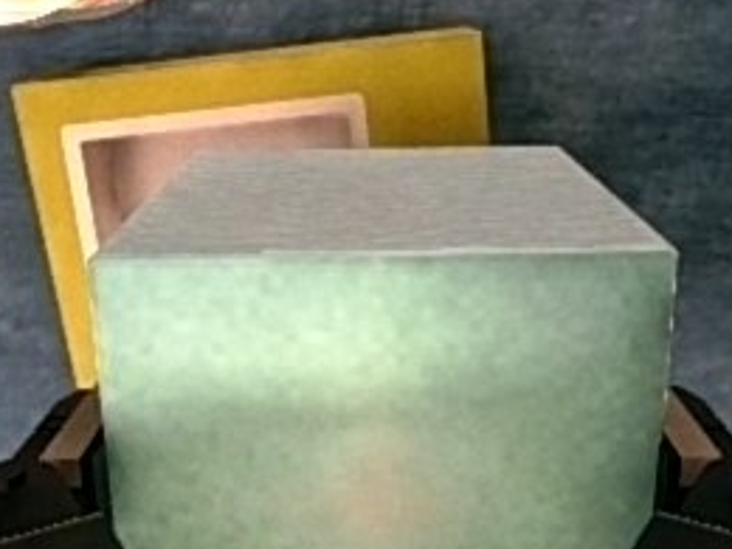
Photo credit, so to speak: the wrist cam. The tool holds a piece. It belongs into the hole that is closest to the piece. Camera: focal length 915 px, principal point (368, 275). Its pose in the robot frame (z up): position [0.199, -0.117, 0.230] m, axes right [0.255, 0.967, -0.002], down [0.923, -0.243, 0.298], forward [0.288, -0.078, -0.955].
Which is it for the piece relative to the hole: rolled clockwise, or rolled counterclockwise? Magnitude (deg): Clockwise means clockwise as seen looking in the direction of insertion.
clockwise, 5 degrees
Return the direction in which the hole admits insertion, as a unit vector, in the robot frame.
[0.00, 0.00, -1.00]
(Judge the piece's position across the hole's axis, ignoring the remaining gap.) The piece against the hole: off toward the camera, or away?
toward the camera
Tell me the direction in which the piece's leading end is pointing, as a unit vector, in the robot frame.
[0.01, 0.00, -1.00]
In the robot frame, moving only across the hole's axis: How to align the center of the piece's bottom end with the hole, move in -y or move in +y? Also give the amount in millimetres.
-y, 39.5 mm
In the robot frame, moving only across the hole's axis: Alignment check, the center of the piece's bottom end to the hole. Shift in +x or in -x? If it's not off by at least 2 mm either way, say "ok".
-x
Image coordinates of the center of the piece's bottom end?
(376, 324)
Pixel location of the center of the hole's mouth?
(233, 259)
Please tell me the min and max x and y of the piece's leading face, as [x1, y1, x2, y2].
[188, 144, 560, 483]
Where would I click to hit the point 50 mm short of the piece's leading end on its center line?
(376, 438)
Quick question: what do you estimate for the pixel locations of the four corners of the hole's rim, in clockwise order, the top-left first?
(75, 141), (348, 111), (378, 369), (127, 394)
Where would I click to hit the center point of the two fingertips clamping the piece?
(379, 409)
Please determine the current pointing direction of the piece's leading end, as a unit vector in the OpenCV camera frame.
[0.01, -0.29, 0.96]
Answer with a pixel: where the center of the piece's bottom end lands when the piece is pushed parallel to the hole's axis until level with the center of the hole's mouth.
(375, 237)
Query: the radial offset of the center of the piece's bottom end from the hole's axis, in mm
39.7 mm
